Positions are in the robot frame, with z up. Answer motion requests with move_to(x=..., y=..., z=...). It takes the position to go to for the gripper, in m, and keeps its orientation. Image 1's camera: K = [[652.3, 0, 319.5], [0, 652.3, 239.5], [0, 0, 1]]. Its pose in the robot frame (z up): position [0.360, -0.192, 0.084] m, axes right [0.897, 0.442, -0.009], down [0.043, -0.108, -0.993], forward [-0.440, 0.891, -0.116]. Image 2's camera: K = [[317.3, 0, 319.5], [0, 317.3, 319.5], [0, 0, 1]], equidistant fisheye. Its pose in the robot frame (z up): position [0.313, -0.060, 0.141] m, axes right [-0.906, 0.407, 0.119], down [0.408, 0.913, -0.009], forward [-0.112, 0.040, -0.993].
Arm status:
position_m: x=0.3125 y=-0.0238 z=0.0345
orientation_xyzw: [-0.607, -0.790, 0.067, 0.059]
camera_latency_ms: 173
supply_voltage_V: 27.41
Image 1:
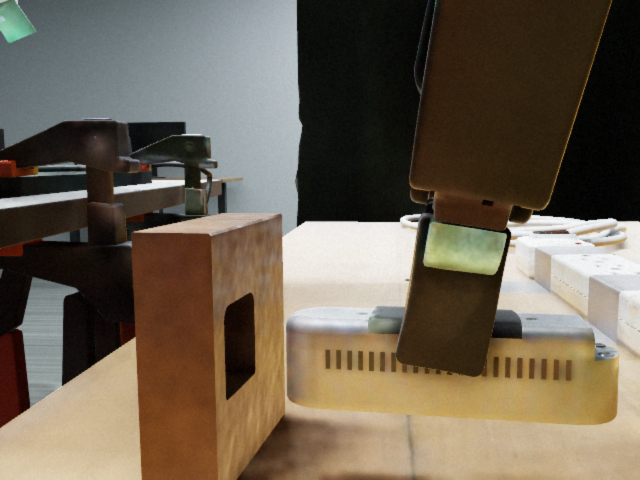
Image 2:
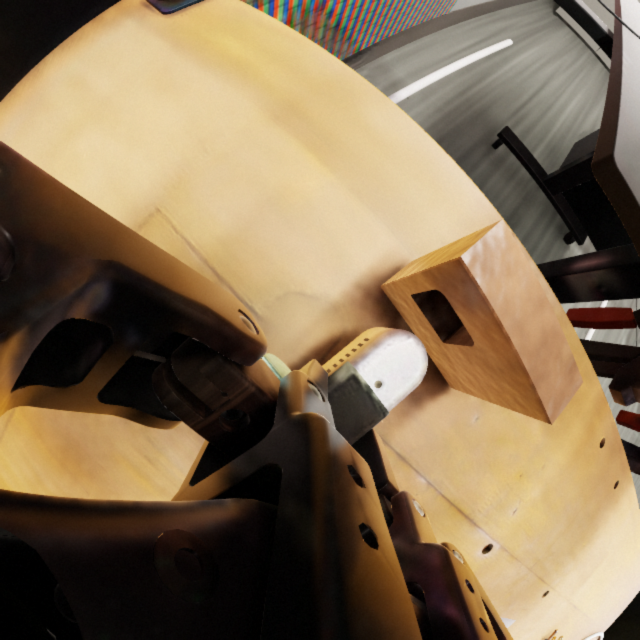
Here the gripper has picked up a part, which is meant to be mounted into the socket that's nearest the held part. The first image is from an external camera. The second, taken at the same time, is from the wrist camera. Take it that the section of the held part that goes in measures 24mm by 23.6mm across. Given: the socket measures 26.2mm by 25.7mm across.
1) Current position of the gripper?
x=0.3125 y=-0.0238 z=0.0345

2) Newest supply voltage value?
27.41 V
